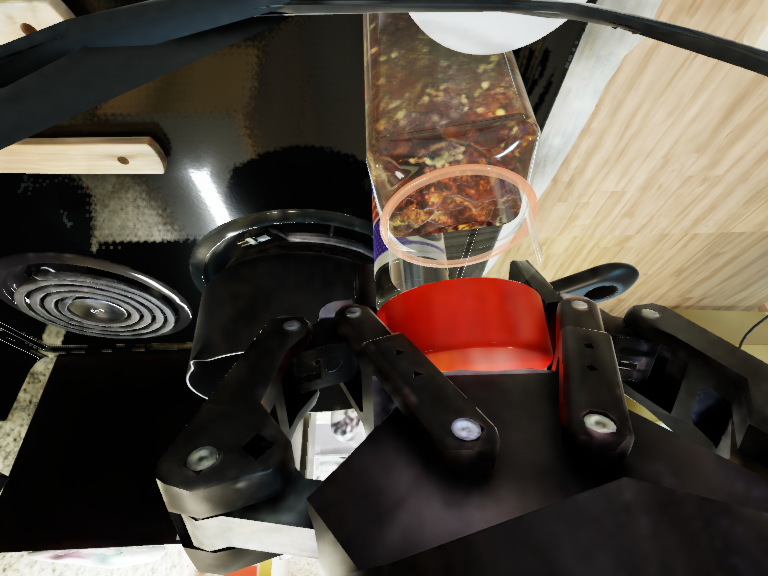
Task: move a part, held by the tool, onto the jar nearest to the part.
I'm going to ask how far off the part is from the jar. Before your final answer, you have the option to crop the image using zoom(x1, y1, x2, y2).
zoom(290, 100, 640, 450)
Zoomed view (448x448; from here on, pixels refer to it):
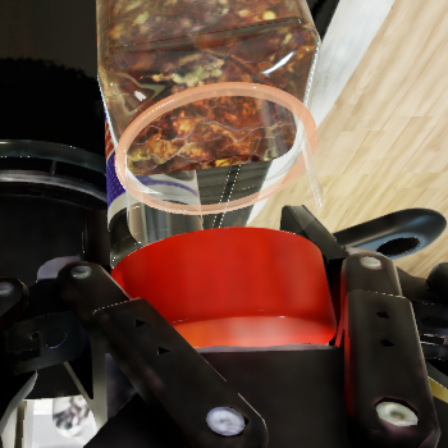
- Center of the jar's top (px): [214, 162]
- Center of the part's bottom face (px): [212, 275]
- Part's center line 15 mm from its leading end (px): [220, 329]
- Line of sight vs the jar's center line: 52.7 degrees
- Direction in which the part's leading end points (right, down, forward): [-0.04, -0.89, 0.44]
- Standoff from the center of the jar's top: 3.0 cm
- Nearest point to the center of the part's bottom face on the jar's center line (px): [229, 255]
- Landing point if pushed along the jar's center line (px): [200, 185]
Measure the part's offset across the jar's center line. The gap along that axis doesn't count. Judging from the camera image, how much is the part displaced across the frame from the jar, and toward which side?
5 mm toward the left
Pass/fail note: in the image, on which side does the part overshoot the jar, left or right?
Left
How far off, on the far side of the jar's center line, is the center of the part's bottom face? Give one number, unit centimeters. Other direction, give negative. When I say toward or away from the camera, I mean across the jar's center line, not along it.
1.0
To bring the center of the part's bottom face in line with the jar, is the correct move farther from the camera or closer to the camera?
Closer
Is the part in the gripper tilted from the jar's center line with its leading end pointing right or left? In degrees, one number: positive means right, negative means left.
0.3
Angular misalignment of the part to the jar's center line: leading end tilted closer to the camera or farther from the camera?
Closer
